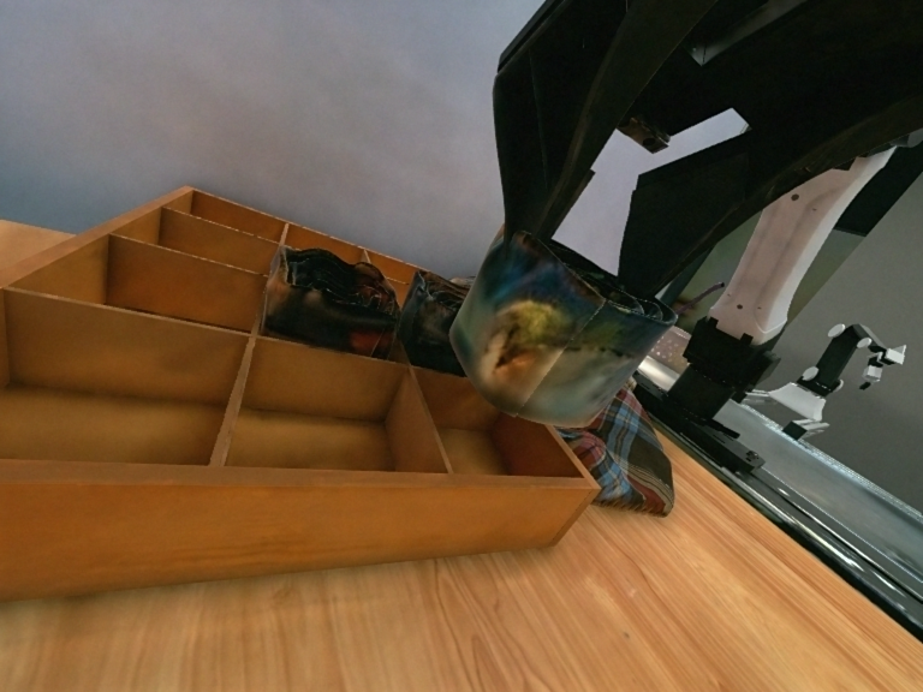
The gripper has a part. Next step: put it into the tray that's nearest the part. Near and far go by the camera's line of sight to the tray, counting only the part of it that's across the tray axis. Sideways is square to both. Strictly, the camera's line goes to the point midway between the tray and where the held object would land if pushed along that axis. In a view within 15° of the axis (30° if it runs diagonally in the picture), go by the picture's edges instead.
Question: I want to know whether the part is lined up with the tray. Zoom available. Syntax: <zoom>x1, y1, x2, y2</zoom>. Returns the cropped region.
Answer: <zoom>310, 190, 680, 560</zoom>
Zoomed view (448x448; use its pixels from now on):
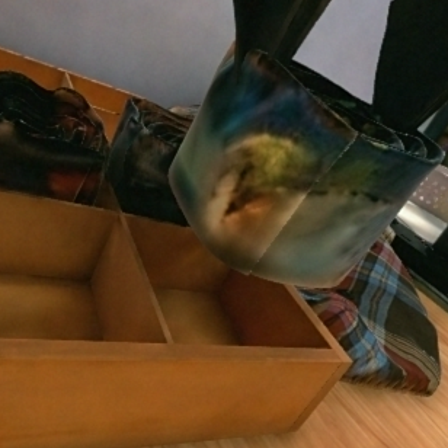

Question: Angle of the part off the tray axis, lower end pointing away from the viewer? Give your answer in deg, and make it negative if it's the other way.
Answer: 4

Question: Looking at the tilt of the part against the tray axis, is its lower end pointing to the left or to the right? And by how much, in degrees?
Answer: 3° left

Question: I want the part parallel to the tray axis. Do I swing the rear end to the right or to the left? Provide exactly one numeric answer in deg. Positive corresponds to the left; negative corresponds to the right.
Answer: 3
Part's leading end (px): (253, 219)
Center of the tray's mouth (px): (221, 278)
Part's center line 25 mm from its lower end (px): (283, 173)
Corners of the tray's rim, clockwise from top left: (123, 214), (248, 239), (332, 350), (174, 345)
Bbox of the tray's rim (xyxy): [123, 214, 332, 350]
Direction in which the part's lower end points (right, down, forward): [-0.42, 0.79, 0.44]
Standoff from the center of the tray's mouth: 34 mm
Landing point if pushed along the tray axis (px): (220, 277)
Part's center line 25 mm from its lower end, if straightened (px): (281, 171)
